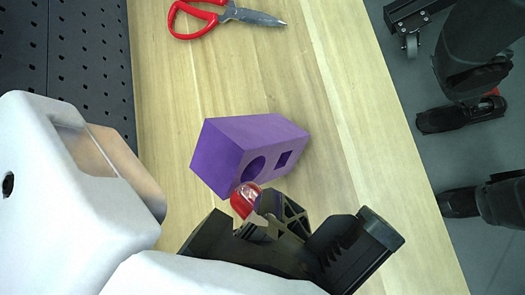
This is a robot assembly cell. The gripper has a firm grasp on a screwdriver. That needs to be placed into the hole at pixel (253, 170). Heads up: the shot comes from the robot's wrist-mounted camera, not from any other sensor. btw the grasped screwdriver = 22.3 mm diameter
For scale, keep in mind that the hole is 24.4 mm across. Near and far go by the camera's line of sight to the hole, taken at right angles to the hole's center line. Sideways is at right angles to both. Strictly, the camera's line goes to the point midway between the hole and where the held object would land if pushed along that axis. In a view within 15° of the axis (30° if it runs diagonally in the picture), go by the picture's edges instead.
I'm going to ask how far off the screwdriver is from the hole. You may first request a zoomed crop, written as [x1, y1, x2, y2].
[190, 130, 290, 230]
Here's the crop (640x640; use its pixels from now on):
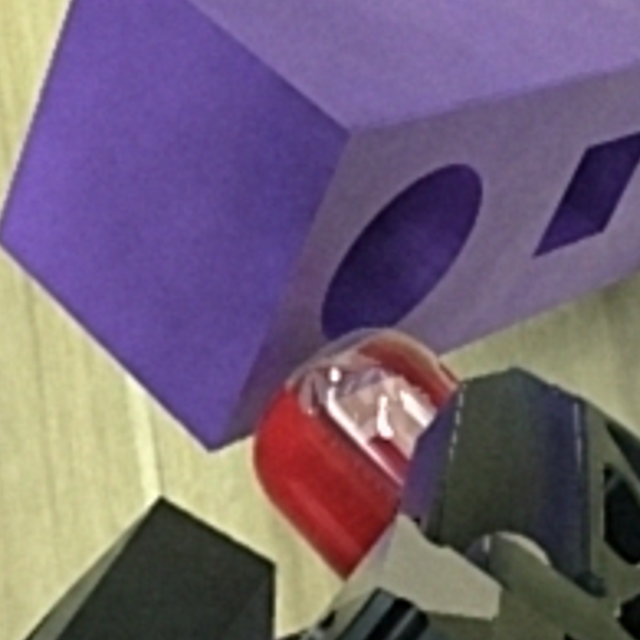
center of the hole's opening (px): (404, 256)
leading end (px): (314, 387)
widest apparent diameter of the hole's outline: 225 px
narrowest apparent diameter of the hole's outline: 92 px
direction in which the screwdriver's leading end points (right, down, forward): [-0.68, -0.60, 0.43]
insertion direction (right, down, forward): [-0.71, -0.55, 0.43]
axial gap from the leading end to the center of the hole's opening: 4 mm
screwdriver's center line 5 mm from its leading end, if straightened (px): (347, 418)
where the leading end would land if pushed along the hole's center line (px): (286, 361)
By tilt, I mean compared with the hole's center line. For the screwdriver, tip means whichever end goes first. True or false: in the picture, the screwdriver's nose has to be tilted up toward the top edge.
False
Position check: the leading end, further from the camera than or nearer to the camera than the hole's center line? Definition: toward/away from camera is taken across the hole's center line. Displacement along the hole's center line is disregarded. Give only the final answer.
nearer
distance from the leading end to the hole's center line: 17 mm
